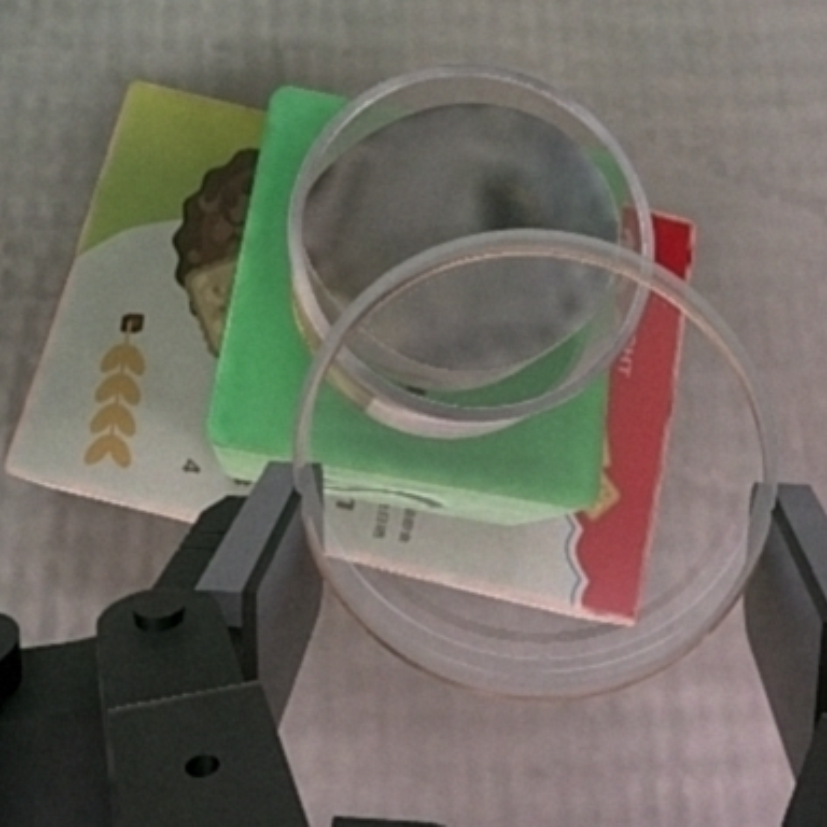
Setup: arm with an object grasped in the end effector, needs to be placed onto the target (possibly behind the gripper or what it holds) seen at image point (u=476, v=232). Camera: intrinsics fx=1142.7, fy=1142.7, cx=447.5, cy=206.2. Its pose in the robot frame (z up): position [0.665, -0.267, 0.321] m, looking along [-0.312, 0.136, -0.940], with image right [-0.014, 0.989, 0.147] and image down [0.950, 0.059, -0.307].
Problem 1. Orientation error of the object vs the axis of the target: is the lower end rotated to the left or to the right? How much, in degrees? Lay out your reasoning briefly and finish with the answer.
Lower end at (531, 449)
10 mm back along its center line: (534, 418)
If it were straight, that would be at (548, 440)
The difference has a component of 13.0 px to the left
At about 7.79 px/mm, that's 13.0 / 7.79 = 1.7 mm
Its rear end leans asin(1.7 / 10) = 10° that way, so its lower end points to the right
=> right, 10°
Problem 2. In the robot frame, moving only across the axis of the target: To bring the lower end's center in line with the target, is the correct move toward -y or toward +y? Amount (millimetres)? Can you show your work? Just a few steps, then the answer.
Move to the right ≈ -3.9 mm, along [-0.01, 1.00, 0.00]
Move toward the bottom of the picture ≈ -35.7 mm, along [1.00, 0.01, 0.00]
y: -3.9 × 1.0 + -35.7 × 0.01 = -4.3 mm
=> -y, 4.3 mm
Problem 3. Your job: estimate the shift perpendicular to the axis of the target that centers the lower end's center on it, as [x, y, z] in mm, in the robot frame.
[-35.6, -4.4, 0.0]
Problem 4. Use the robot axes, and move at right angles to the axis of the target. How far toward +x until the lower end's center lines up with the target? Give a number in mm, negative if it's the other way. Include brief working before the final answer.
Move to the right ≈ -3.9 mm, along [-0.01, 1.00, 0.00]
Move toward the bottom of the picture ≈ -35.7 mm, along [1.00, 0.01, 0.00]
x: -3.9 × -0.01 + -35.7 × 1.0 = -35.7 mm
=> -35.7
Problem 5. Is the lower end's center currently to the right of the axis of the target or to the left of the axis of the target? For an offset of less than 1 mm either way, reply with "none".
right
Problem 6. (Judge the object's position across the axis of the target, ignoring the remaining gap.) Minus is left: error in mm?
3.9 mm
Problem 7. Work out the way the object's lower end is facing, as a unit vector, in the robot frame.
[0.28, 0.17, -0.94]
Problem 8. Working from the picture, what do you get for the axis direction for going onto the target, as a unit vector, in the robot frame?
[0.00, 0.00, -1.00]
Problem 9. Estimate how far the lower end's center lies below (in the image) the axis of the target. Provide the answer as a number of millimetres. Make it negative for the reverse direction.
35.7
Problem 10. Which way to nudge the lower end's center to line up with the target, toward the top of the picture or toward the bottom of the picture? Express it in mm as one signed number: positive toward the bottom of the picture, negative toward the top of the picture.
-35.7
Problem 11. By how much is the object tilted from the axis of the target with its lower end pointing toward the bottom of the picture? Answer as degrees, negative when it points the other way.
17
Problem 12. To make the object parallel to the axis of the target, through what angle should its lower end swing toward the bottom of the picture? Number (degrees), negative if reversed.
-17
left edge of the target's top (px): (286, 224)
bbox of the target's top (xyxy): [287, 61, 656, 420]
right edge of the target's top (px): (657, 240)
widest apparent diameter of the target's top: 375 px
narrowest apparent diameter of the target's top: 352 px
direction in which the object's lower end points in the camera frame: [0.03, 0.57, 0.82]
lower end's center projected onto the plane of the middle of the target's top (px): (504, 463)
